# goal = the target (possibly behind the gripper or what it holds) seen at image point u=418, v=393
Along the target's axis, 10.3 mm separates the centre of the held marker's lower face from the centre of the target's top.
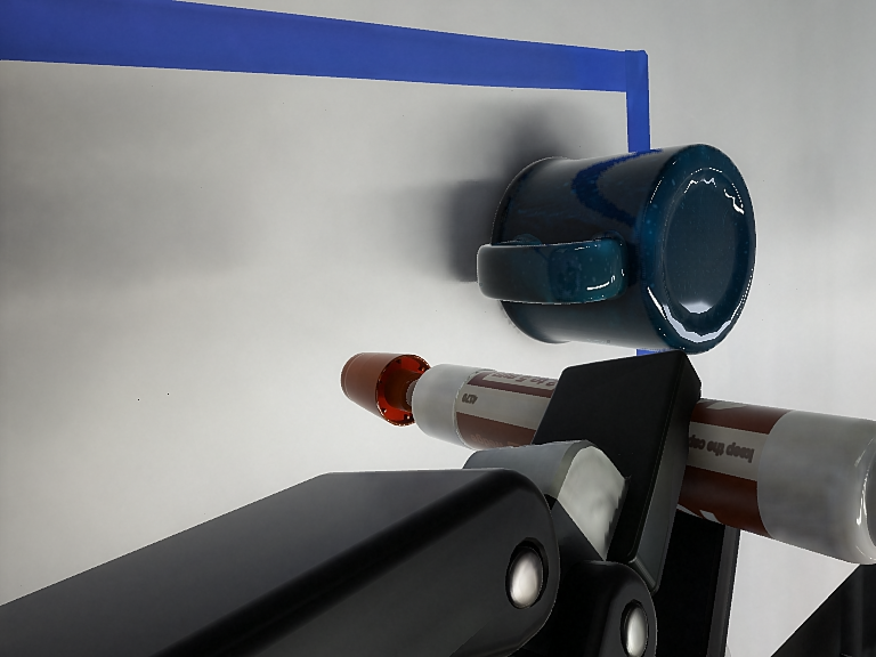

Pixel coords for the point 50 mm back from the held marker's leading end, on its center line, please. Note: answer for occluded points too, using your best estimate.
(607,436)

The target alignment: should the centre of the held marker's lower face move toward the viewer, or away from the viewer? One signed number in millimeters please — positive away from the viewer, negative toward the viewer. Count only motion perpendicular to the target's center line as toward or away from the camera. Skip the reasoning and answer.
0.3

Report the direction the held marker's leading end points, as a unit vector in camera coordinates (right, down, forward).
[-0.57, -0.03, 0.82]

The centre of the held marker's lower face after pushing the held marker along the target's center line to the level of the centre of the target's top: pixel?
(417,393)

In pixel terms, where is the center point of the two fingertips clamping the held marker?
(656,418)

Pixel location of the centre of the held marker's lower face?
(442,400)

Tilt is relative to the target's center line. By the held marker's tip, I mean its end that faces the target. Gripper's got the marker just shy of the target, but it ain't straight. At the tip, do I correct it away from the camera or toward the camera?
Toward

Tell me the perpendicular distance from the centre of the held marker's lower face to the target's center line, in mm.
0.3 mm
